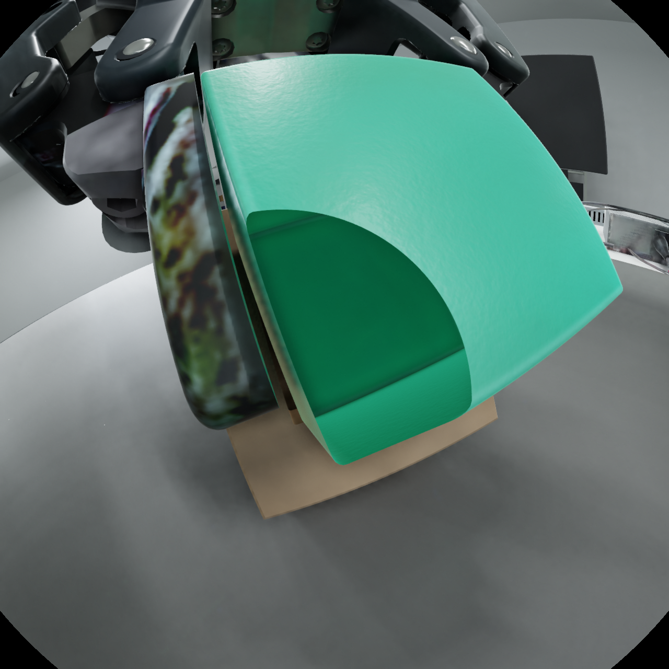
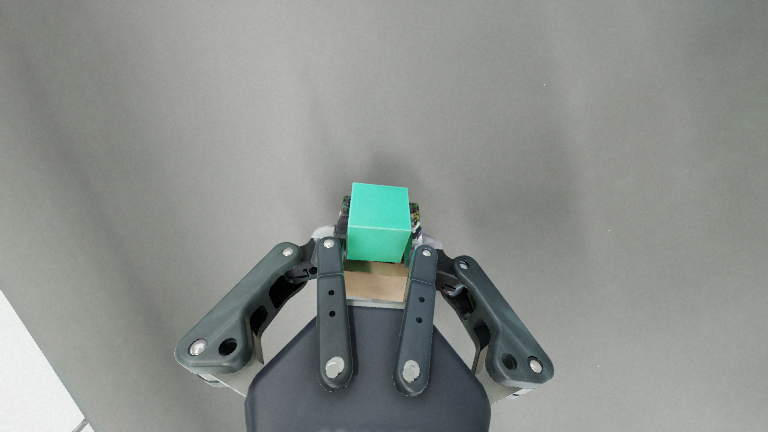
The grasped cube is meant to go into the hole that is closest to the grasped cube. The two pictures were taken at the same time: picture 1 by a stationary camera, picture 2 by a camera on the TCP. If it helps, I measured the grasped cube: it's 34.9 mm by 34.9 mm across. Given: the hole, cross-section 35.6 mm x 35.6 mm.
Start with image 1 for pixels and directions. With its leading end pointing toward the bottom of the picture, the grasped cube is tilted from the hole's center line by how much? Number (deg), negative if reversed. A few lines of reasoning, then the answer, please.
Leading end at (356, 292)
20 mm back along its center line: (395, 237)
If it were straight, that would be at (402, 254)
The difference has a component of 16.9 px toward the top of the picture
At about 7.6 px/mm, that's 16.9 / 7.6 = 2.2 mm
Its rear end leans asin(2.2 / 20) = 6° that way, so its leading end points toward the bottom of the picture
Final answer: 6
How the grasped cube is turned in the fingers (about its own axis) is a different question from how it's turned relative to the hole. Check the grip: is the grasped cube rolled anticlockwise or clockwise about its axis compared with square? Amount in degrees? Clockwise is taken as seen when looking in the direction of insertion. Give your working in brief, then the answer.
Across its leading end, its midline runs from (321, 215) to (395, 382)
Square in the fingers, that would run from (323, 214) to (392, 383)
So it's rolled about 2° anticlockwise
Final answer: 2° anticlockwise
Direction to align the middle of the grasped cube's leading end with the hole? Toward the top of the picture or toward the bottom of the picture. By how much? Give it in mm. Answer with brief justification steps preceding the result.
Leading end at (356, 292), hole at (353, 307)
Gap along the axis ≈ 4.3 mm
Pushed straight in, it lands at (350, 297)
Its miss has a component of 10.2 px toward the top of the picture
Scale that way ≈ 5.02 px/mm
Offset = 10.2 / 5.02 = 2.0 mm
Final answer: 2.0 mm down
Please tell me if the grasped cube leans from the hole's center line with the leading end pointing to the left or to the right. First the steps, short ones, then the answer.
Leading end at (356, 292)
20 mm back along its center line: (395, 237)
If it were straight, that would be at (402, 254)
The difference has a component of 5.5 px to the left
At about 7.63 px/mm, that's 5.5 / 7.63 = 0.7 mm
Its rear end leans asin(0.7 / 20) = 2° that way, so its leading end points to the right
Final answer: right
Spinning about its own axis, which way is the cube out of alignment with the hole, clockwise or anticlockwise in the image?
It's out anticlockwise.
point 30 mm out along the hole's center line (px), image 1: (431, 255)
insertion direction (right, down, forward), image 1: [-0.20, 0.09, 0.97]
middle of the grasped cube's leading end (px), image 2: (374, 239)
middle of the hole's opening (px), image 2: (373, 240)
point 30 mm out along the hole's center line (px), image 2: (379, 209)
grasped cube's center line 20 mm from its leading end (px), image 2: (377, 221)
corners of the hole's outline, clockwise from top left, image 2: (352, 220), (398, 226), (398, 264), (344, 257)
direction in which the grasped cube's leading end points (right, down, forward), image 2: [-0.13, 0.64, 0.75]
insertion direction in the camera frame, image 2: [-0.14, 0.73, 0.67]
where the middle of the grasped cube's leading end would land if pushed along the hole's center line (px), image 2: (373, 243)
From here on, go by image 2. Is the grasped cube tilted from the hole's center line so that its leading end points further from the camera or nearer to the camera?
further
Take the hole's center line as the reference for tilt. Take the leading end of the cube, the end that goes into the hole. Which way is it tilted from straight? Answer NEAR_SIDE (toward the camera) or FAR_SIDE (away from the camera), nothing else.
FAR_SIDE
